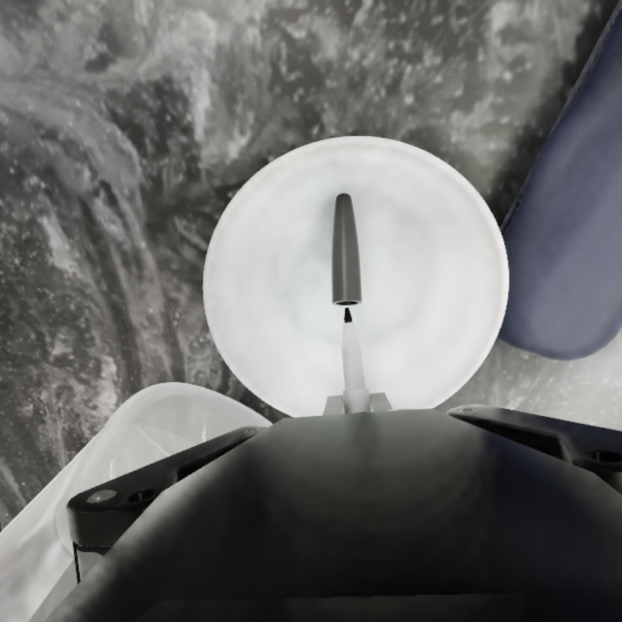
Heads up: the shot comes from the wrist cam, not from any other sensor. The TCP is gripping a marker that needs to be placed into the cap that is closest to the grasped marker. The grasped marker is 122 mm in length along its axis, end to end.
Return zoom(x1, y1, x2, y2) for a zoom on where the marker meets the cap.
zoom(290, 270, 390, 370)
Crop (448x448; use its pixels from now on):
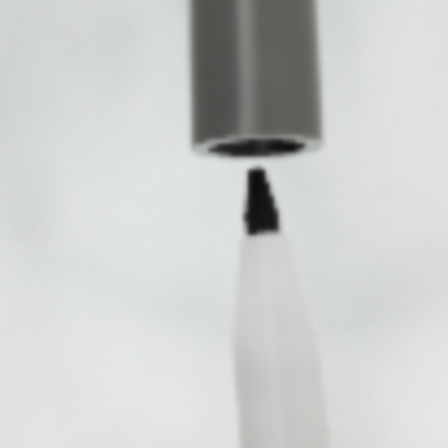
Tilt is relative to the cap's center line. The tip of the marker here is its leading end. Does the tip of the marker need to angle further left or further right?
Further right
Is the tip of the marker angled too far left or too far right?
Too far left
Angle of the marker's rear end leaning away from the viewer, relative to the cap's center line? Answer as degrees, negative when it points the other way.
-1
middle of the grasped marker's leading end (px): (255, 165)
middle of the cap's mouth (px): (257, 147)
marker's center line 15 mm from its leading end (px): (272, 320)
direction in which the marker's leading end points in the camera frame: [-0.09, -0.98, 0.18]
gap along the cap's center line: 1.7 mm
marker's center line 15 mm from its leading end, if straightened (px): (261, 321)
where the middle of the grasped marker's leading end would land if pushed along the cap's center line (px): (255, 148)
